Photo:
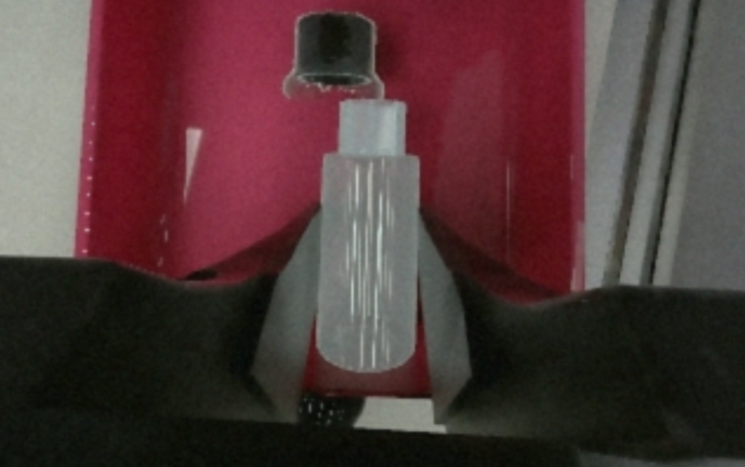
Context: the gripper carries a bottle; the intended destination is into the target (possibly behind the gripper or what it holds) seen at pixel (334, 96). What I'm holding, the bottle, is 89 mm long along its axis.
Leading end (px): [372, 102]
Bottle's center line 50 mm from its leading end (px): [368, 237]
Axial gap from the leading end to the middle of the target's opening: 2 mm
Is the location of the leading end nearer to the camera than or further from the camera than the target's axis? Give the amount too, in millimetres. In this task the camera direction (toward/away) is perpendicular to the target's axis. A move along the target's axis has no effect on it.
Unclear from this view: somewhere between 10 mm nearer and 19 mm further. A closer look or another angle would help.
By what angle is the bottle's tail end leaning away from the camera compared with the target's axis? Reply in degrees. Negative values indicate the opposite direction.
0
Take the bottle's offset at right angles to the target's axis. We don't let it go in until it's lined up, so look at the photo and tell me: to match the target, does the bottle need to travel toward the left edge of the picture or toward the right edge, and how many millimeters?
Toward the left edge, 15 mm
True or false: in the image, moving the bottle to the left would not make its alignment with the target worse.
True
